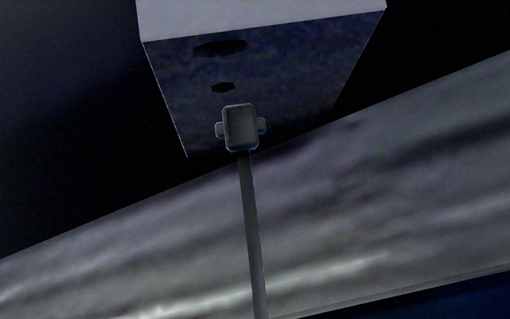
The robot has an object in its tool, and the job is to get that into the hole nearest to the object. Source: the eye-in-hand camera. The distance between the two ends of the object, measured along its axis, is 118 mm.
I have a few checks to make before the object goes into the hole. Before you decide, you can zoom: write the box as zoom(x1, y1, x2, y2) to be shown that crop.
zoom(100, 0, 400, 300)
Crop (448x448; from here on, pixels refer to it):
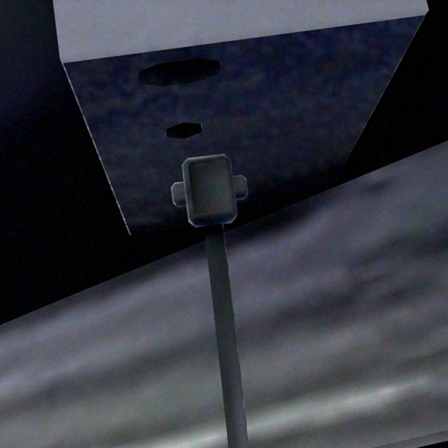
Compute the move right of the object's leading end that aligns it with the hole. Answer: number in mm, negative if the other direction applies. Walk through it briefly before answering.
Leading end at [206, 158], hole at [180, 73]
Gap along the axis ≈ 14.3 mm
Pushed straight in, it lands at [191, 69]
Its miss has a component of 11.3 px right
Scale that way ≈ 6.65 px/mm
Offset = 11.3 / 6.65 = 1.7 mm
Final answer: -1.7
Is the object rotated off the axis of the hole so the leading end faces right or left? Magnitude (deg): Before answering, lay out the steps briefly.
Leading end at [206, 158]
30 mm back along its center line: [220, 366]
If it were straight, that would be at [240, 364]
The difference has a component of 20.7 px left
At about 7.23 px/mm, that's 20.7 / 7.23 = 2.9 mm
Its back end leans asin(2.9 / 30) = 6° that way, so its leading end points right
Final answer: 6° right
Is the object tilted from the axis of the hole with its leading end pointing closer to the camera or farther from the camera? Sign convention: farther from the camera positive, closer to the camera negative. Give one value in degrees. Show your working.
If it were straight, the object would be seen about 70° from end-on
It's seen about 77° from end-on
Its back end leans 77 - 70 = 7° farther from the camera, so its leading end points closer to the camera
Final answer: -7
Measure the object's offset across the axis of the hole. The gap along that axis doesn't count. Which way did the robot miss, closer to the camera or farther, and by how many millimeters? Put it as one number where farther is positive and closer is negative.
-0.7 mm
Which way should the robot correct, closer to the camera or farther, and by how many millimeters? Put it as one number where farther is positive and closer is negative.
+0.7 mm
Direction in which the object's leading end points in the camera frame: [-0.07, -0.99, 0.11]
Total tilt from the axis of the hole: 9°
